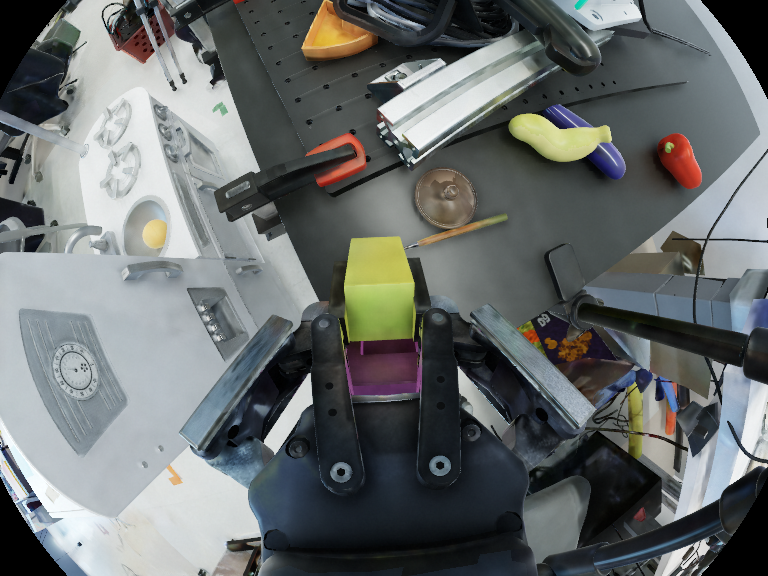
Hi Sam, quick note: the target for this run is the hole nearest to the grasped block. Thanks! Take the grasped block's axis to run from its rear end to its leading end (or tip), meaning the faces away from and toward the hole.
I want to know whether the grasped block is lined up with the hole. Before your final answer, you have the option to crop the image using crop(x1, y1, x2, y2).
crop(250, 220, 440, 410)
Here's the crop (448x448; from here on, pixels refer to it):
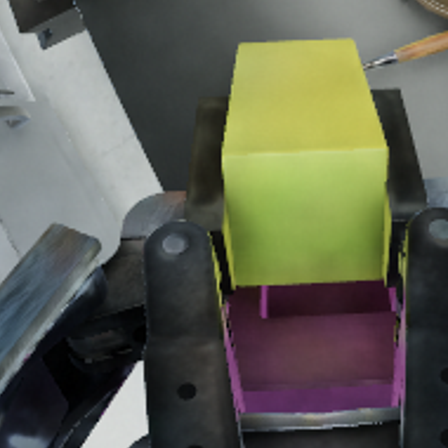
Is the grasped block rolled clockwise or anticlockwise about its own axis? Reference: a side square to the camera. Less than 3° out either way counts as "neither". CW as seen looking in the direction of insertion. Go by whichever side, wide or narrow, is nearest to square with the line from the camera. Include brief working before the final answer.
Across its leading end, its midline runs from (241, 206) to (366, 200)
Square to the camera, that would run from (241, 205) to (367, 201)
So it's rolled about 1° anticlockwise
Answer: neither
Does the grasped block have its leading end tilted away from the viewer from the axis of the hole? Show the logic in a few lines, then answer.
If it were straight, the grasped block would be seen about 52° from end-on
It's seen about 58° from end-on
Its rear end leans 58 - 52 = 6° away from the viewer, so its leading end points toward the viewer
Answer: no
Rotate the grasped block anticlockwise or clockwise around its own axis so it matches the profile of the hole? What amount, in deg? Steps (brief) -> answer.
Across its leading end, its midline runs from (241, 206) to (366, 200)
Matched to the hole, that would run from (241, 206) to (367, 200)
So it's rolled about 0°
Answer: 0°
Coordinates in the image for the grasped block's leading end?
(304, 203)
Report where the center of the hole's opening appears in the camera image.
(325, 220)
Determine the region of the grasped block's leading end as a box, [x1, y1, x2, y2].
[235, 141, 384, 288]
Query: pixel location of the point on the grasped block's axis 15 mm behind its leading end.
(301, 146)
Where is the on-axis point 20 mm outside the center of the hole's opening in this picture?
(324, 150)
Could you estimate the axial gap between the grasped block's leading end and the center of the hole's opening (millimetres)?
5.5
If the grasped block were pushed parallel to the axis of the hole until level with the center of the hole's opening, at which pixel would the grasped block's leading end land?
(304, 221)
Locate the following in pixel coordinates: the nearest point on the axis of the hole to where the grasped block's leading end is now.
(325, 201)
